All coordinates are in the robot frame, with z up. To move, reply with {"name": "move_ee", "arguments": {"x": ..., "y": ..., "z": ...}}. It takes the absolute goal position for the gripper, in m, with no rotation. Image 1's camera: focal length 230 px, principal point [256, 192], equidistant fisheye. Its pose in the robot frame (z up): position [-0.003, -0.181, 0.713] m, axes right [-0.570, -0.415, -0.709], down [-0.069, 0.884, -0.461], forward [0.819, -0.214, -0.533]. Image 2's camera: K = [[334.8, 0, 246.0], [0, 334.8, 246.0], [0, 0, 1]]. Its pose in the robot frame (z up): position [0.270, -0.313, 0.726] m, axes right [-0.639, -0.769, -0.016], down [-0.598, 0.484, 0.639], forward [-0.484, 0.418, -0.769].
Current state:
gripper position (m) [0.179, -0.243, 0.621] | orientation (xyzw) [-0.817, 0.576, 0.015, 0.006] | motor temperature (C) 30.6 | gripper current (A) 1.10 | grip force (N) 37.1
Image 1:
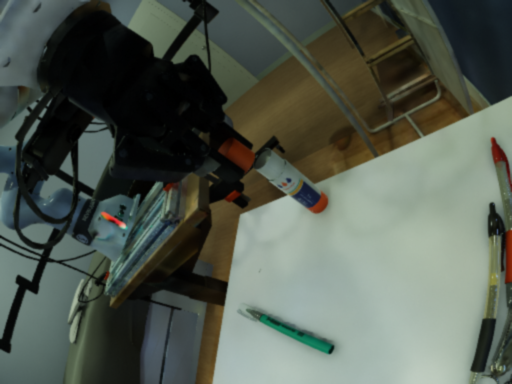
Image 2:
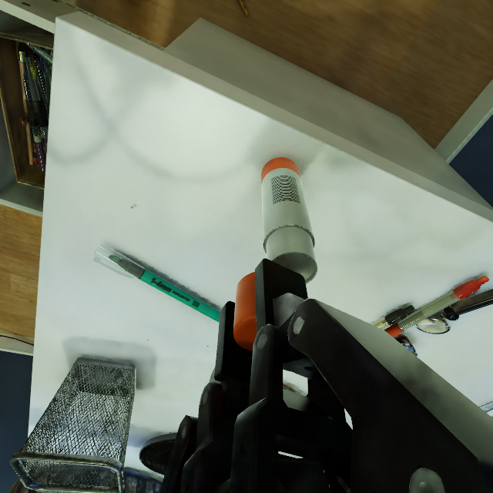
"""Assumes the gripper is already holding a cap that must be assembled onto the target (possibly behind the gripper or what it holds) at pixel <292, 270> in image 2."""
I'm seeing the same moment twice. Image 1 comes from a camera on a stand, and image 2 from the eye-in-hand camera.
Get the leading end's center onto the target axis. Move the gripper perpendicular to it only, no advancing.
{"name": "move_ee", "arguments": {"x": 0.174, "y": -0.255, "z": 0.621}}
